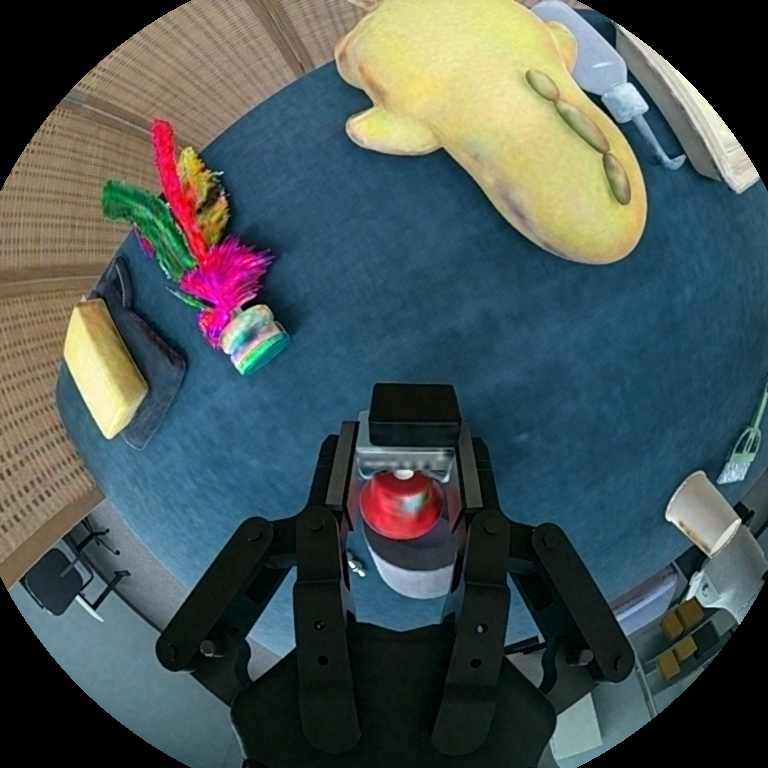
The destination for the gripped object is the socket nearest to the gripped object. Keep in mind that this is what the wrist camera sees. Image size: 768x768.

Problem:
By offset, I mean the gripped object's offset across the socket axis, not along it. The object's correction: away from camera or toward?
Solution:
Away from the camera.
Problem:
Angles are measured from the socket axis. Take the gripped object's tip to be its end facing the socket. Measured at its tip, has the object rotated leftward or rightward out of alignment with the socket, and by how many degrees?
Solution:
Leftward, 7°
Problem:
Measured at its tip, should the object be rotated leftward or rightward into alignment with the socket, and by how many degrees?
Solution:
Rightward, 7°
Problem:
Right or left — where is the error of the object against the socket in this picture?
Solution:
Left
